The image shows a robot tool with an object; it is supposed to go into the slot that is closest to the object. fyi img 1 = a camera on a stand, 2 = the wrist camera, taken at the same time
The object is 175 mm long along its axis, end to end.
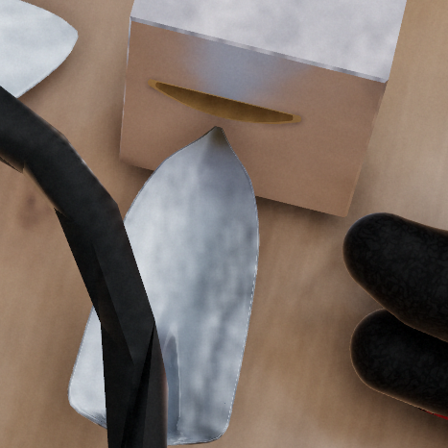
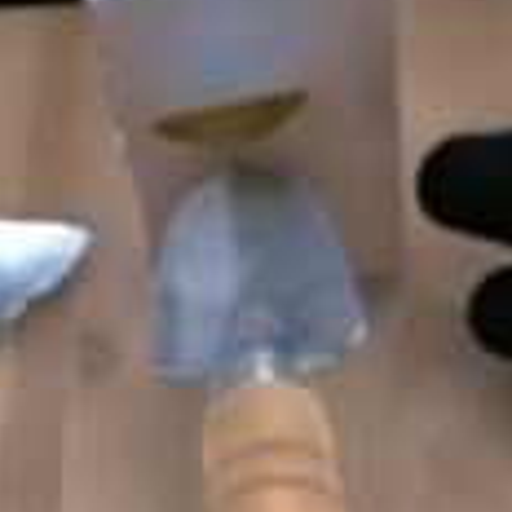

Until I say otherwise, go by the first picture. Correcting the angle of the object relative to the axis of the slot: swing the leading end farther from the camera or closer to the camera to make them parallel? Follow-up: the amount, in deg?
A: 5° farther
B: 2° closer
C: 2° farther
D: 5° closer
D
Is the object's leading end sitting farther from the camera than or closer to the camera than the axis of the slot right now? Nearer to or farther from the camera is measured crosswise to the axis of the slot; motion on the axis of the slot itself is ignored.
farther
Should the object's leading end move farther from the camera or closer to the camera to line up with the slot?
closer
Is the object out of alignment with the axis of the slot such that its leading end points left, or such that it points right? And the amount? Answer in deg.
0°
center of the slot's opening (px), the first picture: (223, 107)
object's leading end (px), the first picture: (218, 127)
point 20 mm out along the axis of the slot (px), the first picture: (200, 195)
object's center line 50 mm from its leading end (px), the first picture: (163, 342)
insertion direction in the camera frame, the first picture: [0.22, -0.88, 0.42]
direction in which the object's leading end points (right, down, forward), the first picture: [0.20, -0.84, 0.50]
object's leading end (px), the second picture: (235, 161)
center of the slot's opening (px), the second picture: (231, 125)
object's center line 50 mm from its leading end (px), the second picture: (251, 307)
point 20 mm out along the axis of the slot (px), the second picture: (237, 187)
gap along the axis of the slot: 1.4 mm
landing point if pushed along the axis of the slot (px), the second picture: (235, 157)
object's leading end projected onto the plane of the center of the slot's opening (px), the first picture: (220, 121)
